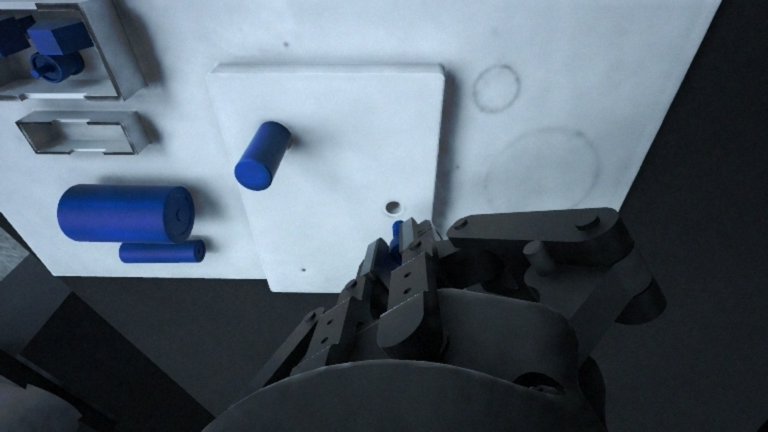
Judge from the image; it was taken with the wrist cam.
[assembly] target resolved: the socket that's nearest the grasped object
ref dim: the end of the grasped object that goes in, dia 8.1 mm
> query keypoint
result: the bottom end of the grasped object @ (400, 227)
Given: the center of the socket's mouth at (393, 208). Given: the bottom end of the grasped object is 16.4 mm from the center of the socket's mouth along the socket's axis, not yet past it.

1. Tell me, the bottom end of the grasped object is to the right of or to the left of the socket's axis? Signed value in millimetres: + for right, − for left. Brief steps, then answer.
Leading end at (400, 227), socket at (393, 208)
Gap along the axis ≈ 16.4 mm
Pushed straight in, it lands at (399, 207)
Its miss has a component of 6.1 px right
Scale that way ≈ 1.79 px/mm
Offset = 6.1 / 1.79 = 3.4 mm
So: +3.4
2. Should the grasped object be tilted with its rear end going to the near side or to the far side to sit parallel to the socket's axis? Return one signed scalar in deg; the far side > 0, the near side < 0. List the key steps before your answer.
If it were straight, the grasped object would be seen about 41° from end-on
It's seen about 27° from end-on
Its rear end leans 41 - 27 = 14° to the near side, so its leading end points to the far side
So: +14
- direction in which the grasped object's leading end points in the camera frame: [-0.02, -0.43, 0.90]
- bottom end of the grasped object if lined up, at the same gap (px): (393, 227)
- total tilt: 15°
